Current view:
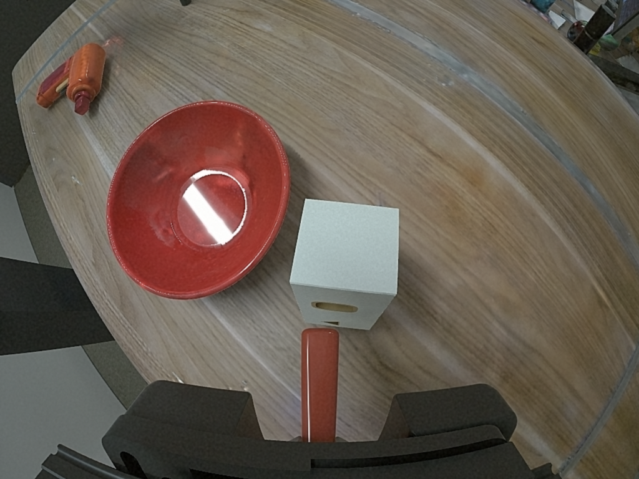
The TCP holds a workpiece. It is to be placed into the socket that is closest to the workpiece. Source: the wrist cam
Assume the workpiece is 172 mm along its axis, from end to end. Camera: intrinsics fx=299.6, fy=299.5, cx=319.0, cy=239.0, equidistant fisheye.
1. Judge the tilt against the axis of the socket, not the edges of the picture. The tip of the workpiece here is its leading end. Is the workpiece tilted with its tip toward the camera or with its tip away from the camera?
It's tilted 3° with its tip away from the camera.

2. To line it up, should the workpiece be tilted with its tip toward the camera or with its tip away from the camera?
Tilt it 3° with its tip toward the camera.

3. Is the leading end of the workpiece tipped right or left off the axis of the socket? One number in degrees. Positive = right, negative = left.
-7

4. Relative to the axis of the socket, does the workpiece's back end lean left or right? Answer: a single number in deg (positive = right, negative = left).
7

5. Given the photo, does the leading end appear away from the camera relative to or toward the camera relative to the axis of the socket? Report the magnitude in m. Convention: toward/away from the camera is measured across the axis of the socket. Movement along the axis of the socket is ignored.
Hard to tell from this view: somewhere between 0.002 m toward and 0.008 m away. I'd look again from closer, or from another side.

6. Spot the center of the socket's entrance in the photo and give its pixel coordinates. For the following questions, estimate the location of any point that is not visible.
(334,307)

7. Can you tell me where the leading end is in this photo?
(320,328)

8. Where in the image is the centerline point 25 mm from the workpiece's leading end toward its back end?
(319,374)

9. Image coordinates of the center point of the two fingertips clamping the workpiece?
(316,442)

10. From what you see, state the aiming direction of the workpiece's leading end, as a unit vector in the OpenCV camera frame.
[0.02, -0.87, 0.49]

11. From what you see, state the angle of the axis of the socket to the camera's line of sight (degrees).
76

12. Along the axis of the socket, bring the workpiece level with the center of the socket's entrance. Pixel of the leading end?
(323,305)
